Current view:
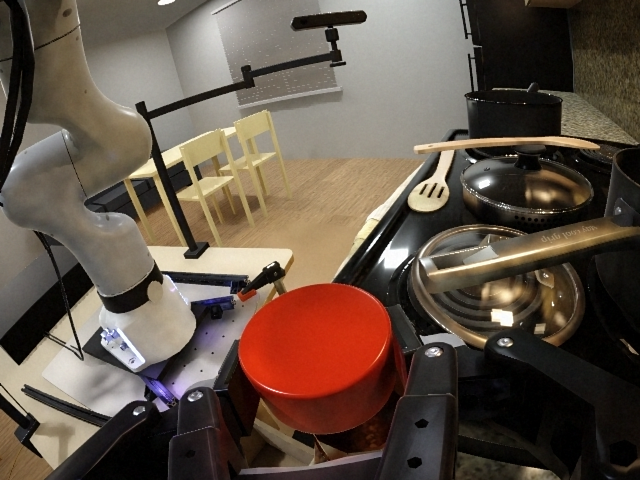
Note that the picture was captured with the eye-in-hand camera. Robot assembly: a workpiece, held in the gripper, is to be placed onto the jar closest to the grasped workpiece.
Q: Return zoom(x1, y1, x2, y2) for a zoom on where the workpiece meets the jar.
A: zoom(180, 220, 440, 480)
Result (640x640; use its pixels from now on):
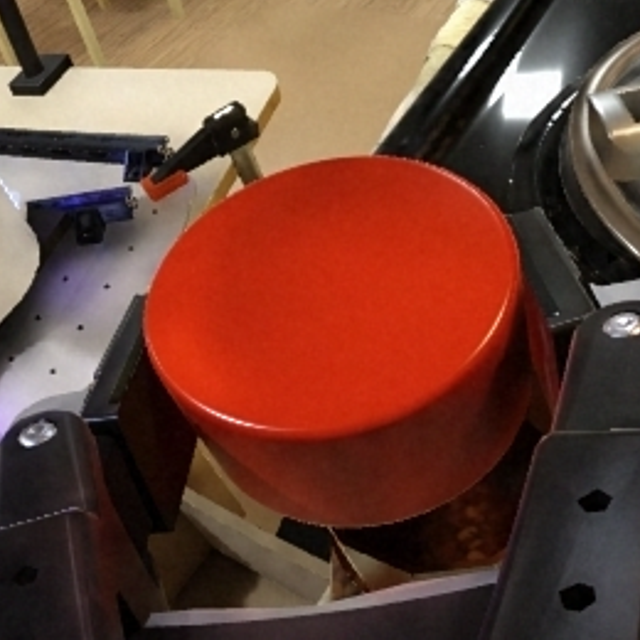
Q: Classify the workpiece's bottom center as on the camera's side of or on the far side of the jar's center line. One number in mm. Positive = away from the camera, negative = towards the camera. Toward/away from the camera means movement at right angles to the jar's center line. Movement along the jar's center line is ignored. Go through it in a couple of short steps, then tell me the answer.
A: Bottom at (364, 384), jar at (443, 443)
Gap along the axis ≈ 12.4 mm
Pushed straight on, it lands at (377, 422)
Its miss has a component of 39.7 px away from the camera
Scale that way ≈ 4.74 px/mm
Offset = 39.7 / 4.74 = 8.4 mm
Final answer: +8.4
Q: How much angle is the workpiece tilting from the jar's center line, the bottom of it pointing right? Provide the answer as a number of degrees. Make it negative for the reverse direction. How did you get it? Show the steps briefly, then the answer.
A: Bottom at (364, 384)
20 mm back along its center line: (336, 311)
If it were straight, that would be at (338, 311)
The difference has a component of 1.8 px left
At about 6.77 px/mm, that's 1.8 / 6.77 = 0.3 mm
Its top leans asin(0.3 / 20) = 1° that way, so its bottom points right
Final answer: +1
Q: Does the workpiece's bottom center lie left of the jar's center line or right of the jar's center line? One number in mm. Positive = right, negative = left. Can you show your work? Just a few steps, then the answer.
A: Bottom at (364, 384), jar at (443, 443)
Gap along the axis ≈ 12.4 mm
Pushed straight on, it lands at (377, 422)
Its miss has a component of 57.1 px left
Scale that way ≈ 5.77 px/mm
Offset = 57.1 / 5.77 = 9.9 mm
Final answer: -9.9
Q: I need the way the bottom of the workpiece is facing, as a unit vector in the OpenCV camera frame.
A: [0.22, 0.83, 0.51]
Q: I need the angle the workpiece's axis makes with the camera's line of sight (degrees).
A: 36
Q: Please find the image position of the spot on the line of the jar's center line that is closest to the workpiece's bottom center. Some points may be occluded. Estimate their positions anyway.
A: (434, 407)
